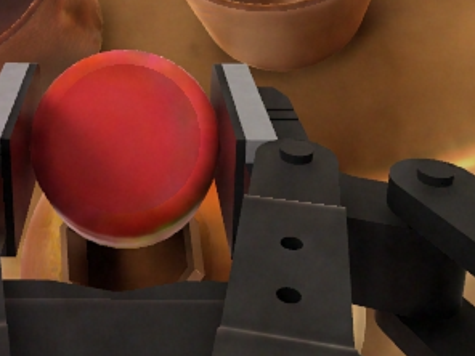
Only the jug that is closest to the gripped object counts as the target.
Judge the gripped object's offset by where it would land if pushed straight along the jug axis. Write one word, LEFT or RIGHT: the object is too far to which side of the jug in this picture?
RIGHT
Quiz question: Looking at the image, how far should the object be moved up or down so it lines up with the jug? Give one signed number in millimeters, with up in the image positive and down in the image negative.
-16.8 mm
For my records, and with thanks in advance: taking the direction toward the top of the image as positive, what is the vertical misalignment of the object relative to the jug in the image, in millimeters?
+16.8 mm
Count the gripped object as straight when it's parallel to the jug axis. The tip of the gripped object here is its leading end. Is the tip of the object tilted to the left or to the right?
The tip is tilted to the left.
